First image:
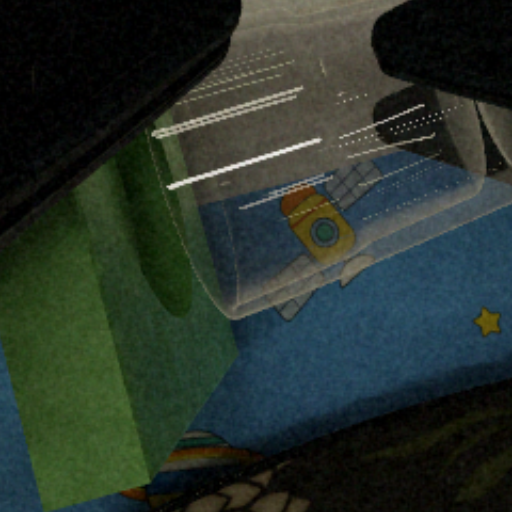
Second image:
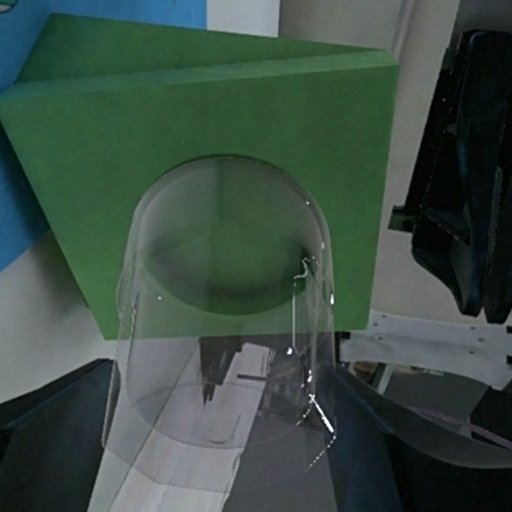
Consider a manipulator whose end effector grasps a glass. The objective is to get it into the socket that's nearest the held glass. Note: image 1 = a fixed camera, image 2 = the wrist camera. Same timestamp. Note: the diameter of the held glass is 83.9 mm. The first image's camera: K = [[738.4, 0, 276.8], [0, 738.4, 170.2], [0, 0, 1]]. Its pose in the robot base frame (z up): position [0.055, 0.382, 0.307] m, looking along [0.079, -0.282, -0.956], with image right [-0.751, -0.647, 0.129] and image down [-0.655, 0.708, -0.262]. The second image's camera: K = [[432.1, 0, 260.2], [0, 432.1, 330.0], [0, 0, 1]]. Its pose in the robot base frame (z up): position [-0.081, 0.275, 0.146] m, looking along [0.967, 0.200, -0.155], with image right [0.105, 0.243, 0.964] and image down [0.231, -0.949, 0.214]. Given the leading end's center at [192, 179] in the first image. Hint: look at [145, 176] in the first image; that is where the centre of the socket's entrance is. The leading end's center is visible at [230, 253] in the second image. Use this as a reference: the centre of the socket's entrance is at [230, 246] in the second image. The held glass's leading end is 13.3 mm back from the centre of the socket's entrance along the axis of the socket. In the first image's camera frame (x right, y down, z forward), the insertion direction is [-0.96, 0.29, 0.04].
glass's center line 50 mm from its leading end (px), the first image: [357, 126]
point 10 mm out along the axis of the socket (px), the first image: [177, 166]
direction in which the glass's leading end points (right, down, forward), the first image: [-0.95, 0.30, 0.07]
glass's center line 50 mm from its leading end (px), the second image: [225, 337]
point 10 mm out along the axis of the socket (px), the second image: [228, 259]
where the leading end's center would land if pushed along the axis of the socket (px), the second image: [233, 236]
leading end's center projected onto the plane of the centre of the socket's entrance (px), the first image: [148, 192]
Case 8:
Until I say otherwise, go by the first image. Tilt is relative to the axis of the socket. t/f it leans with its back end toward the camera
true
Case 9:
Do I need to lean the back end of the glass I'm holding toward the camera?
No.
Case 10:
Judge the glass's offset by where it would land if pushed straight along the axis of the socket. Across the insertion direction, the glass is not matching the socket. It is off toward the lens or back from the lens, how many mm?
Toward the lens, 2.5 mm.
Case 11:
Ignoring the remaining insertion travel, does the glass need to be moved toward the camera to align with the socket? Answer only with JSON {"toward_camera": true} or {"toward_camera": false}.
{"toward_camera": false}
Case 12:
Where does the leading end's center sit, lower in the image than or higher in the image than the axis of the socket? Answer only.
lower
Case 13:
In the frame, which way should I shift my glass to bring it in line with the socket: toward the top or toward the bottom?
top
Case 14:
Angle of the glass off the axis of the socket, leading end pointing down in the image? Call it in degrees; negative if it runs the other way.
1
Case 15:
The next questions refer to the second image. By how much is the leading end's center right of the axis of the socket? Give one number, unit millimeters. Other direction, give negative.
0.6
